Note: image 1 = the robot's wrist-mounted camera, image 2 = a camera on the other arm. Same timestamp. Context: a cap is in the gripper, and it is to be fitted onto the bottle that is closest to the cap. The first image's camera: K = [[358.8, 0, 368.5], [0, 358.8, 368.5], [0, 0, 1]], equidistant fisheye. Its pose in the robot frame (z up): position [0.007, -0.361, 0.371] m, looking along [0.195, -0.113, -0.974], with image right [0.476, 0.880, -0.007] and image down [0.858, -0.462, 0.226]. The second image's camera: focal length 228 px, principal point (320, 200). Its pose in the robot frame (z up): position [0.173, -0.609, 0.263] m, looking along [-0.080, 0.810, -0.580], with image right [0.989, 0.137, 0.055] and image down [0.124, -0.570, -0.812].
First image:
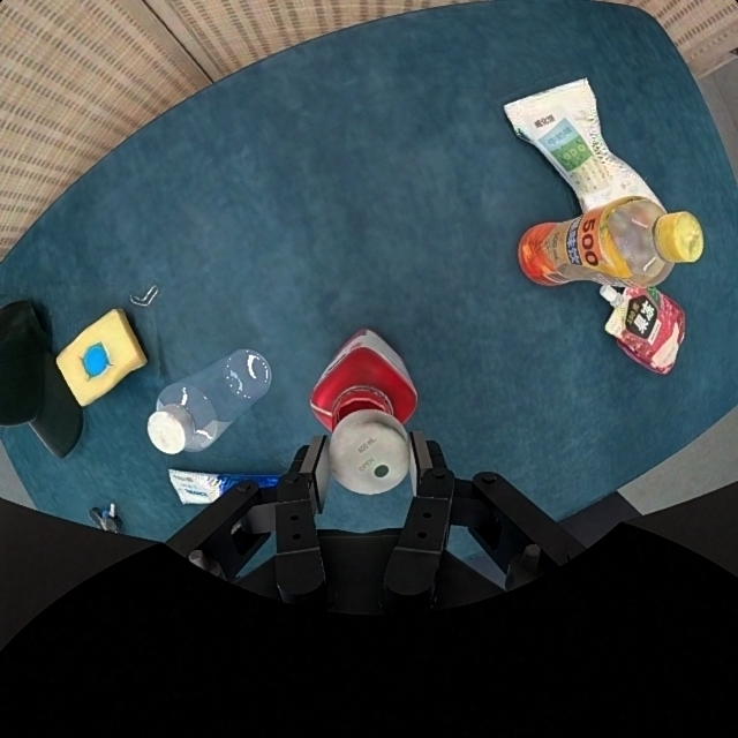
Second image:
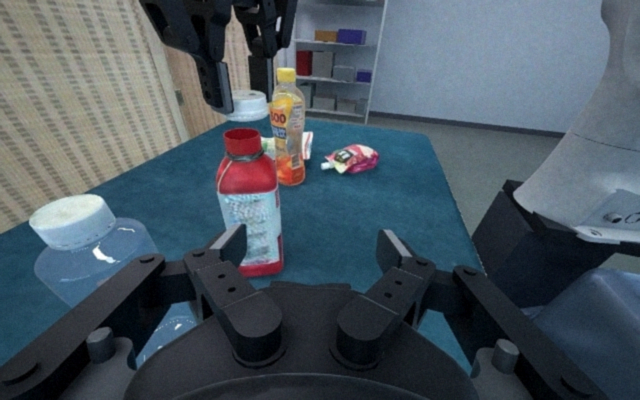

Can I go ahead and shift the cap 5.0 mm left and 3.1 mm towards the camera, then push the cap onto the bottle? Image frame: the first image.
Yes. It's already straight, so go ahead.
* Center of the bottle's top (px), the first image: (361, 426)
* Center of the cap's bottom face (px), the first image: (369, 445)
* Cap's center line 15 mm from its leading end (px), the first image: (369, 458)
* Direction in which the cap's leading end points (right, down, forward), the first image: [0.03, -0.23, 0.97]
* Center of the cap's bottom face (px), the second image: (245, 114)
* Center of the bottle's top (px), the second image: (241, 133)
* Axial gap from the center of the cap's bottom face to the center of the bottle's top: 17.8 mm
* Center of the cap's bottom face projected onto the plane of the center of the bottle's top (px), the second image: (248, 133)
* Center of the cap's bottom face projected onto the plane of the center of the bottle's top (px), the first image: (370, 431)
